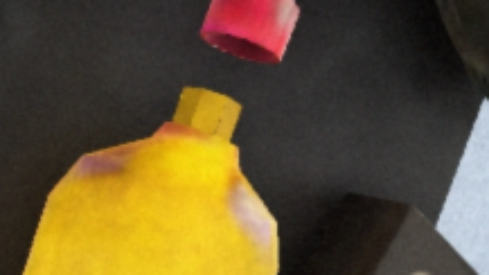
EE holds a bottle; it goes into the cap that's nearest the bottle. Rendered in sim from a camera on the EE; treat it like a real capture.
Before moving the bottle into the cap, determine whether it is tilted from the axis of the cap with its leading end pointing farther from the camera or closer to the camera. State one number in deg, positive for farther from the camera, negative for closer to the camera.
7

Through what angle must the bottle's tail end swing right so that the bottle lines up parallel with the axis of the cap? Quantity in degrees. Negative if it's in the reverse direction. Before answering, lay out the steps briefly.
Leading end at (211, 99)
30 mm back along its center line: (170, 216)
If it were straight, that would be at (164, 213)
The difference has a component of 6.3 px right
At about 4.07 px/mm, that's 6.3 / 4.07 = 1.5 mm
Its tail end leans asin(1.5 / 30) = 3° that way, so its leading end points left
=> -3

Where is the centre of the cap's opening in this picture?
(239, 47)

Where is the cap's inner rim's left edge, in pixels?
(205, 34)

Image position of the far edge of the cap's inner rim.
(236, 54)

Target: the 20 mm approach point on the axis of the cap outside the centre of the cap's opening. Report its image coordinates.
(206, 127)

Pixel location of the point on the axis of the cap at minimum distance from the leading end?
(217, 100)

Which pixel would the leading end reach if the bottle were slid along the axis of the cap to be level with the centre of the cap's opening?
(233, 46)
